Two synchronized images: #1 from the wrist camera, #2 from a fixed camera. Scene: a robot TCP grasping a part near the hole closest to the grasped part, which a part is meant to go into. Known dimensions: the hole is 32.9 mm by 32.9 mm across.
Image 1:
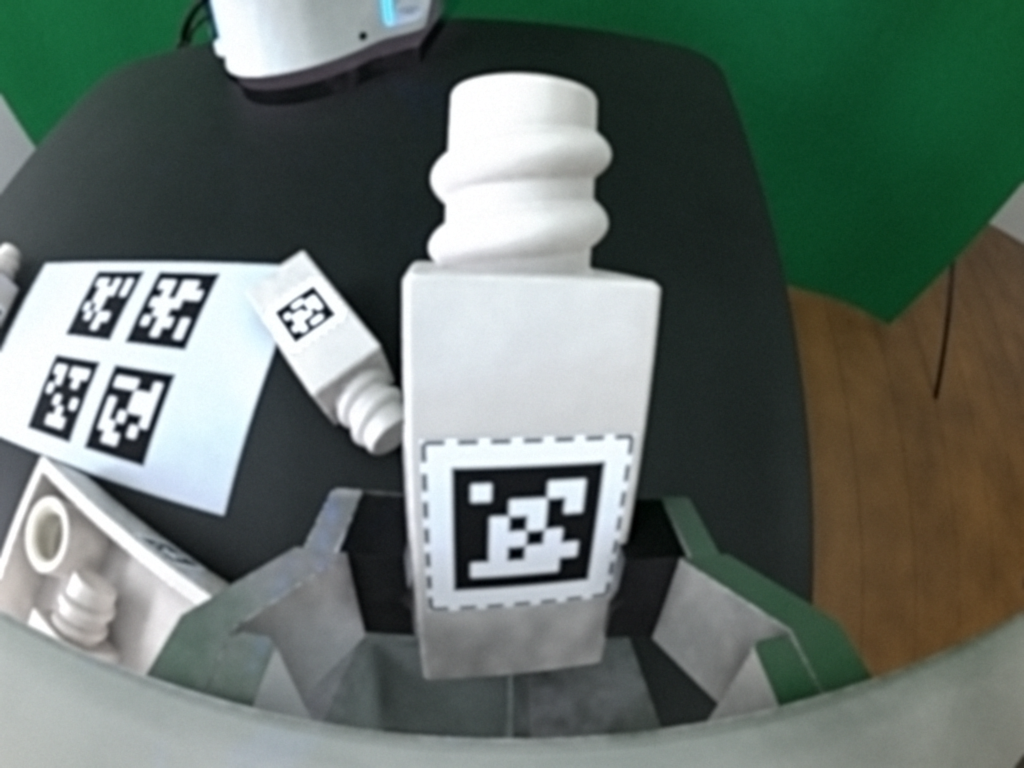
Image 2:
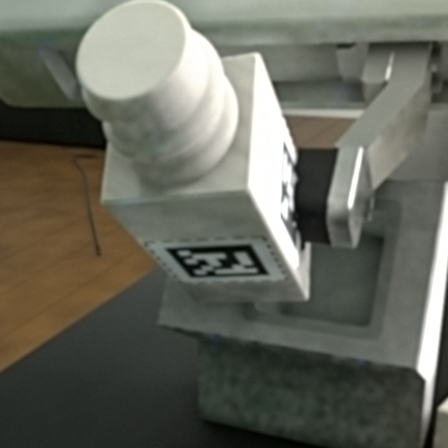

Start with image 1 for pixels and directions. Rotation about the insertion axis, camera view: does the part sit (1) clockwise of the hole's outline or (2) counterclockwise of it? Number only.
2
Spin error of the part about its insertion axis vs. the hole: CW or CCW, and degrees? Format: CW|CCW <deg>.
CCW 10
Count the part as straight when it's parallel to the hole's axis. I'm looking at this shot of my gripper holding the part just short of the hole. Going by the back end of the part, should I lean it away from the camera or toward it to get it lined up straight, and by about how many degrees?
Away from the camera, 9°
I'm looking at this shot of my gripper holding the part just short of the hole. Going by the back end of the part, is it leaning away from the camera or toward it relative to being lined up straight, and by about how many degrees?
Toward the camera, 9°
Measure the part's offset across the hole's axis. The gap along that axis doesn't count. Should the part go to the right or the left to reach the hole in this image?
The left
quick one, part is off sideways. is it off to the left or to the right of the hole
to the right
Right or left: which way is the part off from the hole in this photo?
It's off to the right.
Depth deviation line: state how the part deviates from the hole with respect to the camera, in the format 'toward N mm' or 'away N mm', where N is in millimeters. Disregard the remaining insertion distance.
away 2 mm
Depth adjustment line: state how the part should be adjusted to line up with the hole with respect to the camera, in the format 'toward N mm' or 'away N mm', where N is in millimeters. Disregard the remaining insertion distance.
toward 2 mm
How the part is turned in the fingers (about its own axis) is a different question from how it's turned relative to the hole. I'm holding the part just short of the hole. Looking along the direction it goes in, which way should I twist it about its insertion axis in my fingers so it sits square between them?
Clockwise
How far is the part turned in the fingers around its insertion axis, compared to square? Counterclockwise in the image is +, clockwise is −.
8°
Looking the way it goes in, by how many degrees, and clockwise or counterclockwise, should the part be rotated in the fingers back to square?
It should be rotated 8° clockwise back to square.
